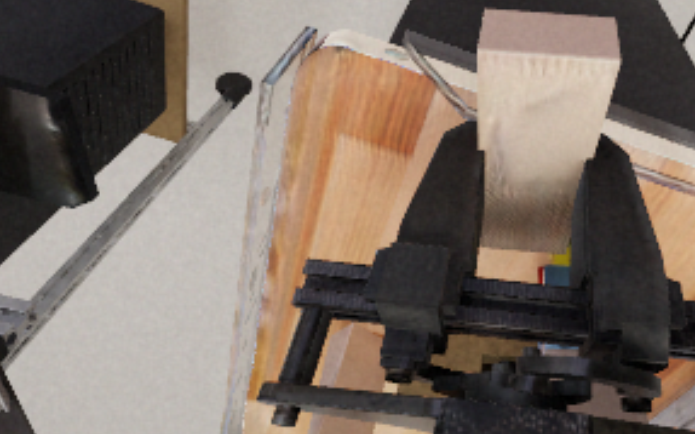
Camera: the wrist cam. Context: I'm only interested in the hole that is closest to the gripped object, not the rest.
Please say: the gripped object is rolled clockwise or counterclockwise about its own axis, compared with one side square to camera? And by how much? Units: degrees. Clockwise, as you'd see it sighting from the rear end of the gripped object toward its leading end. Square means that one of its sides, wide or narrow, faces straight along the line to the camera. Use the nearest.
Counterclockwise, 3.2 degrees
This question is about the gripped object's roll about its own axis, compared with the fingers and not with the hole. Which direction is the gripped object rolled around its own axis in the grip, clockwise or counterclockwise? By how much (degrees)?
Counterclockwise, 1.1 degrees
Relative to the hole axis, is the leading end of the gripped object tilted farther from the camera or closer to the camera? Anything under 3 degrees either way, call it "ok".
ok
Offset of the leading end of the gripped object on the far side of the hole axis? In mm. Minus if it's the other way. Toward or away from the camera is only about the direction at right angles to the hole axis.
+21.9
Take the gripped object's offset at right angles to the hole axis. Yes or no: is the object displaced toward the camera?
No
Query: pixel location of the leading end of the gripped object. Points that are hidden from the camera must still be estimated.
(523, 232)
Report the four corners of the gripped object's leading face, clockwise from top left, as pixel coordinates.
(484, 210), (564, 217), (565, 256), (479, 248)
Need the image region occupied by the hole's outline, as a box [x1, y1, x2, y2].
[478, 354, 549, 401]
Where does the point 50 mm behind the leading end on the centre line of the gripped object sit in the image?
(533, 145)
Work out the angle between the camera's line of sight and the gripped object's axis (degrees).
27.4 degrees
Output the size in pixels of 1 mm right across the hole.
2.2
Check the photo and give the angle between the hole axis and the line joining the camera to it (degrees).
14.3 degrees
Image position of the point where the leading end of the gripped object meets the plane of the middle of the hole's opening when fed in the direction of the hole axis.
(515, 326)
